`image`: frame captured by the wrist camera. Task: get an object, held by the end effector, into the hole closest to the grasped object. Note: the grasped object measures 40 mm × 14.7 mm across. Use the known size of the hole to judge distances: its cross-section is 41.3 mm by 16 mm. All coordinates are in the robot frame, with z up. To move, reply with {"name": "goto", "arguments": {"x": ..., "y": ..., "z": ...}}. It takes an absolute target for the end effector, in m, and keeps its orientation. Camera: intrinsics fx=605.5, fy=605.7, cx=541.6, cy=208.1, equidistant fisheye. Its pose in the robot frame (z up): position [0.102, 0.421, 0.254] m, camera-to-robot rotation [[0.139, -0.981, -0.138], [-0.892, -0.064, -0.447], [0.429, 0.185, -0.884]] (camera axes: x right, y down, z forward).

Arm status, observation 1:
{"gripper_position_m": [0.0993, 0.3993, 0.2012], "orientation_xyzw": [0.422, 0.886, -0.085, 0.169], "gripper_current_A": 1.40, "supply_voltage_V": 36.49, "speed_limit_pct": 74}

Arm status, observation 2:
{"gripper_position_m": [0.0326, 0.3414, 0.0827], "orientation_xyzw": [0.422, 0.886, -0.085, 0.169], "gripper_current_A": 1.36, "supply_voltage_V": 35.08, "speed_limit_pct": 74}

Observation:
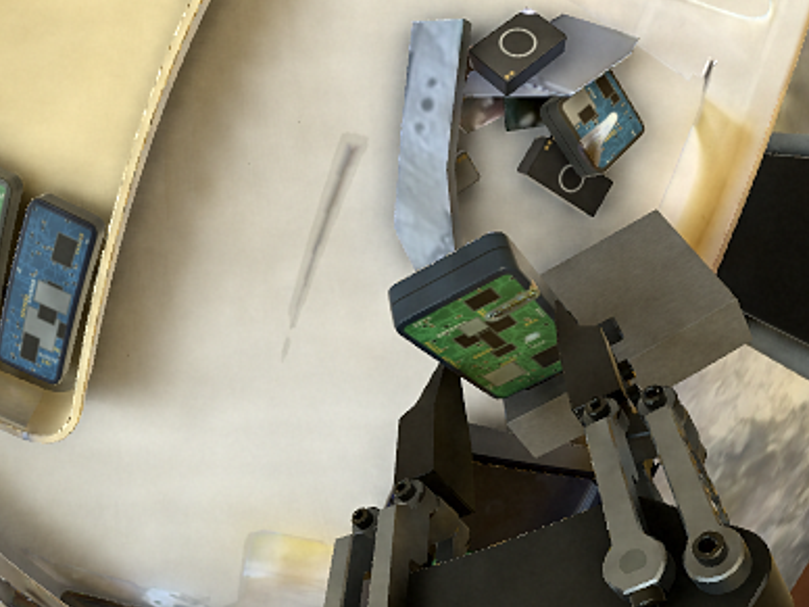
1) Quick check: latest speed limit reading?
74%
